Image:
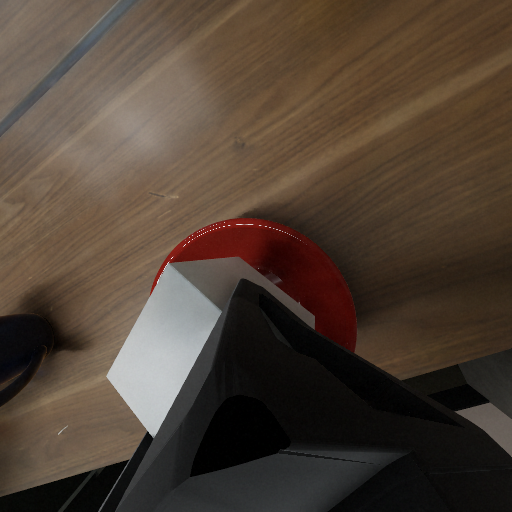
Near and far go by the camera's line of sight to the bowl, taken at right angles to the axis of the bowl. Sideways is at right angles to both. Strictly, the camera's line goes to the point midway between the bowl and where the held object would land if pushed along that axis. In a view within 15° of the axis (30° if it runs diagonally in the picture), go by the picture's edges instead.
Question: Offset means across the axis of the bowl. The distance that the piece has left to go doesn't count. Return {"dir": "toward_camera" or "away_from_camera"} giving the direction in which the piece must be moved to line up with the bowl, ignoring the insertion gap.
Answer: {"dir": "away_from_camera"}

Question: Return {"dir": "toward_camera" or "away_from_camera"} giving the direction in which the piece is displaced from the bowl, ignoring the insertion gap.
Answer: {"dir": "toward_camera"}

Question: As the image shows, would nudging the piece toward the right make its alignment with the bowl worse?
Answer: Yes

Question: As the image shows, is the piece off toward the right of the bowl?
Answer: Yes

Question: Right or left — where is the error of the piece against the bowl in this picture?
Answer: Right

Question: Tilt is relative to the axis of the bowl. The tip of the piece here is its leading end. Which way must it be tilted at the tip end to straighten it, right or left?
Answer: left

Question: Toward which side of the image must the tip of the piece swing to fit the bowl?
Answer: Left

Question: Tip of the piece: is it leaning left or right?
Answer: Right.
